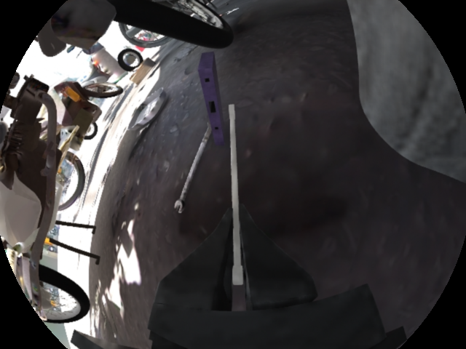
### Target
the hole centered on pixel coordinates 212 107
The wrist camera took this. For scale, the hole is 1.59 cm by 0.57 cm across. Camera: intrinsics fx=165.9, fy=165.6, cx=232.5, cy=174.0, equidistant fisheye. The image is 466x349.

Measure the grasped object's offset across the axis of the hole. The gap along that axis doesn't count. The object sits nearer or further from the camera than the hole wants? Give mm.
Nearer, 5 mm.

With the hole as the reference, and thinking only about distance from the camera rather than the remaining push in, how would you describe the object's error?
Closer to the camera than the target

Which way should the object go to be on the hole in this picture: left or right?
left

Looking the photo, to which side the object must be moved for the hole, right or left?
Left

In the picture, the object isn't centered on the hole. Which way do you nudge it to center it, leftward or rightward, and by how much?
Leftward, 20 mm

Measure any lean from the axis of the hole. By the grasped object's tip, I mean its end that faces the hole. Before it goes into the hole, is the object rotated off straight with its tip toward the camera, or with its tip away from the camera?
It's rotated with its tip away from the camera.
